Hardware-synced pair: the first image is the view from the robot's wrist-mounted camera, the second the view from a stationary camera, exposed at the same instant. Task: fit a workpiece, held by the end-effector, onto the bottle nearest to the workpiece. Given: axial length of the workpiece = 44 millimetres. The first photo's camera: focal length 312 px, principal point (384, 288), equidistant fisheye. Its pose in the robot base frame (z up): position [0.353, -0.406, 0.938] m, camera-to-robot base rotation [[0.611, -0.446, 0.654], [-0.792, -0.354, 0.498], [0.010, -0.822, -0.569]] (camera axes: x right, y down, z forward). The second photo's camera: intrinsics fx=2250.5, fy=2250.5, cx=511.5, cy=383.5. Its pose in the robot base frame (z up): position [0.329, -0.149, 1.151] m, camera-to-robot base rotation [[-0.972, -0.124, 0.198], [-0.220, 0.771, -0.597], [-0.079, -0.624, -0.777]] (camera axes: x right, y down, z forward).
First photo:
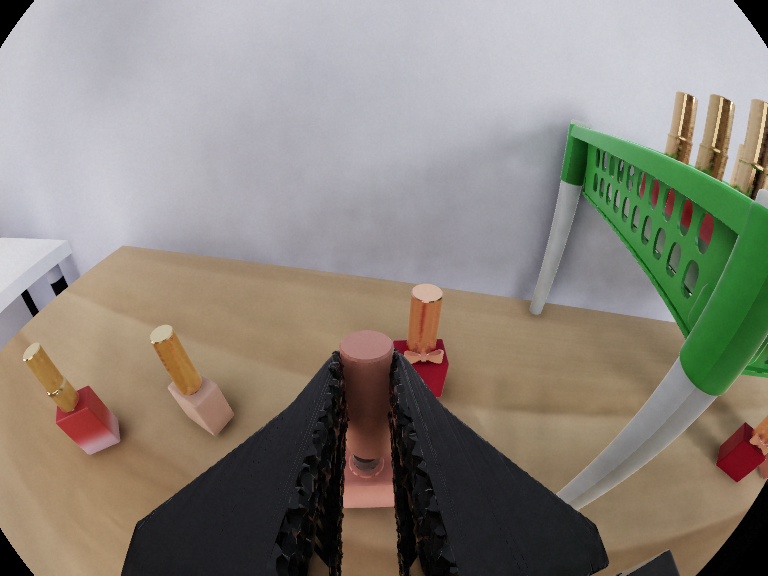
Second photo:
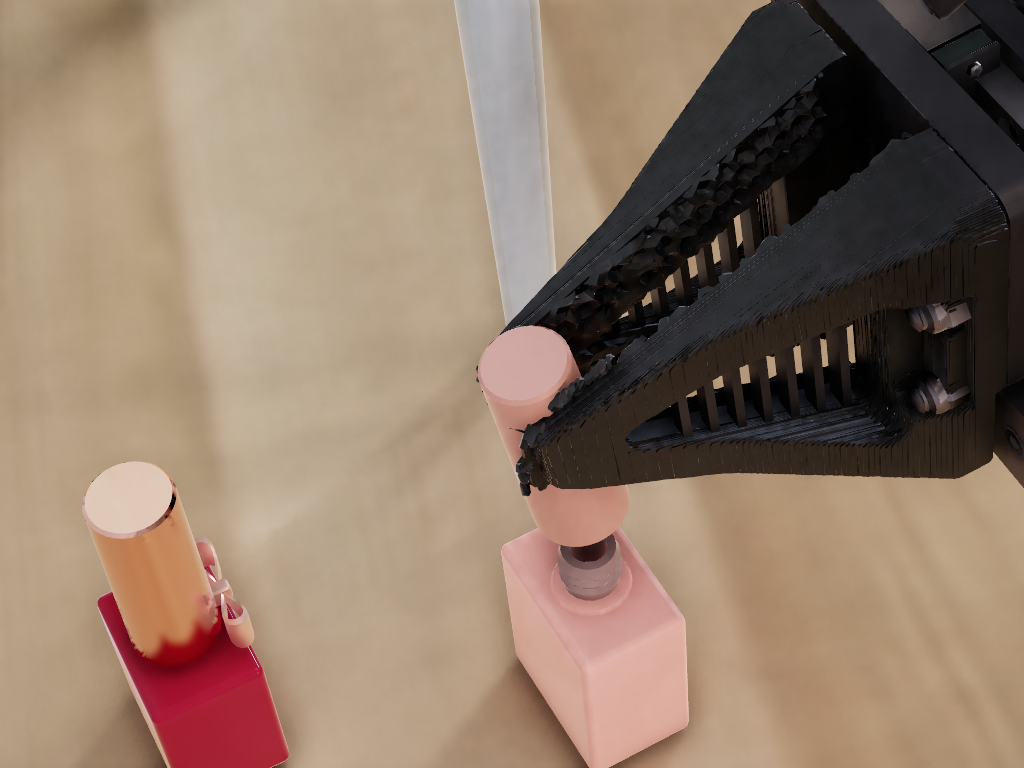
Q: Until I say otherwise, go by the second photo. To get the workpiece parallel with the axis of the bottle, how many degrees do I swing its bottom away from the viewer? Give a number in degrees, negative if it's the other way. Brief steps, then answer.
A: Bottom at (580, 503)
30 mm back along its center line: (542, 410)
If it were straight, that would be at (570, 396)
The difference has a component of 9.7 px toward the viewer
At about 4.8 px/mm, that's 9.7 / 4.8 = 2.0 mm
Its back end leans asin(2.0 / 30) = 4° that way, so its bottom points away from the viewer
Answer: -4
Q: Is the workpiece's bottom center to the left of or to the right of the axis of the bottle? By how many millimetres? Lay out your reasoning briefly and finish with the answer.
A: Bottom at (580, 503), bottle at (588, 546)
Gap along the axis ≈ 10.4 mm
Pushed straight on, it lands at (584, 537)
Its miss has a component of 3.4 px to the left
Scale that way ≈ 5.64 px/mm
Offset = 3.4 / 5.64 = 0.6 mm
Answer: Left, 0.6 mm
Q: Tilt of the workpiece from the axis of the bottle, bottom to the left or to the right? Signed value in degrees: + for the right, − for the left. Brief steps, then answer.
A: Bottom at (580, 503)
30 mm back along its center line: (542, 410)
If it were straight, that would be at (570, 396)
The difference has a component of 28.9 px to the left
At about 6.12 px/mm, that's 28.9 / 6.12 = 4.7 mm
Its back end leans asin(4.7 / 30) = 9° that way, so its bottom points to the right
Answer: +9
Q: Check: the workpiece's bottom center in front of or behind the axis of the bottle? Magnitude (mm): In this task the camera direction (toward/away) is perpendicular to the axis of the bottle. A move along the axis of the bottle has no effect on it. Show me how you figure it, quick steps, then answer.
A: The second photo: bottom at (580, 503), bottle at (588, 546)
The first photo: bottom at (369, 440), bottle at (365, 451)
Let g be the gap along the axis, d the offset away from the second photo's camera, and s the offset to the right in the second photo
s ≈ -0.6 mm
In the second photo it looks 7.5 mm out along the axis: 0.57 g + 0.82 d = 7.5
In the first photo it looks 4.1 mm out along the axis: 0.43 g - 0.43 d - 0.8 s = 4.1
Solving: g = 10.4 mm, d = 1.9 mm
Answer: Behind, 1.9 mm
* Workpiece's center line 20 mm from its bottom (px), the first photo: (368, 403)
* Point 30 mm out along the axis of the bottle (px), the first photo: (362, 412)
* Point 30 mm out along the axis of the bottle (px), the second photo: (578, 444)
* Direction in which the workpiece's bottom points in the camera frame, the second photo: [0.23, 0.55, 0.80]
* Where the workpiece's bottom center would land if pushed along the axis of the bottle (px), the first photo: (370, 452)
